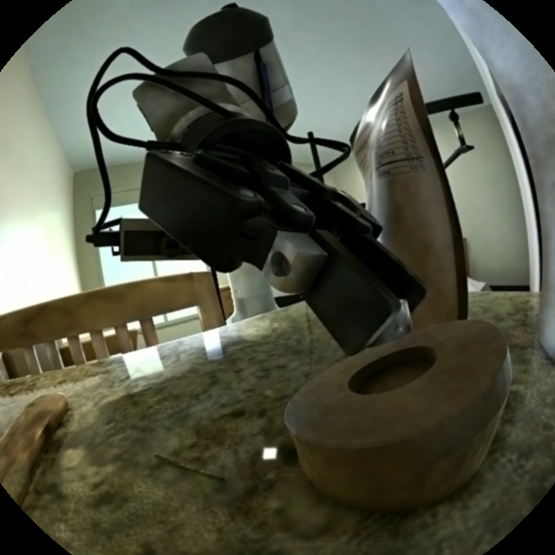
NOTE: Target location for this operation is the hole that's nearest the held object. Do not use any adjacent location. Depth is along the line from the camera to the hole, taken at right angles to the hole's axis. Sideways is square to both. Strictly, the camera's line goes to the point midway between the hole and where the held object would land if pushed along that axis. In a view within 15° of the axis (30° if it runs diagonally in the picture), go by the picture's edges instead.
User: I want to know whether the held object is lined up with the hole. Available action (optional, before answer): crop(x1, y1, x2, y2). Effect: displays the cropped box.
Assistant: crop(300, 250, 490, 440)
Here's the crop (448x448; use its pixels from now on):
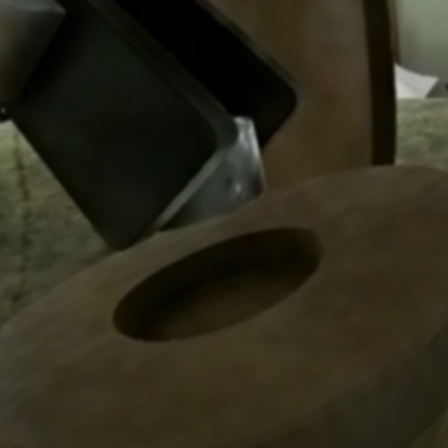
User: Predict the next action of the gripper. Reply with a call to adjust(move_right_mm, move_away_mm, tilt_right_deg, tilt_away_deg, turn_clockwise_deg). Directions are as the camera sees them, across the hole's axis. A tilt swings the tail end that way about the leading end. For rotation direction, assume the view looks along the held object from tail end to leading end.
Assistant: adjust(2.1, -5.7, -9, -4, 0)
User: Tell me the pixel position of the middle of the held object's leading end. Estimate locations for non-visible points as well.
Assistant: [178, 210]
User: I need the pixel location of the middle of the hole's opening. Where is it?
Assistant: [217, 279]
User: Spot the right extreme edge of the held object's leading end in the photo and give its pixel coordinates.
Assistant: [265, 187]
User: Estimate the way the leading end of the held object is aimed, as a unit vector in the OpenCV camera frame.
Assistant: [0.21, 0.96, -0.17]
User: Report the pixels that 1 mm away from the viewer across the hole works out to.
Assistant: 2.4
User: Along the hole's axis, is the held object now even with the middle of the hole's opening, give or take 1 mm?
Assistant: No
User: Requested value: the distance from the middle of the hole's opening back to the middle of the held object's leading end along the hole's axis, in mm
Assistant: 10.9 mm
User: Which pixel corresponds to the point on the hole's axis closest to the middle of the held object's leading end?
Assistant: [194, 213]
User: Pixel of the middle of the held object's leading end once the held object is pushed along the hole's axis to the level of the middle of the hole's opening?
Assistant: [200, 272]
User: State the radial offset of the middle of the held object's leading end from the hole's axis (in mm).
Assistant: 6.1 mm
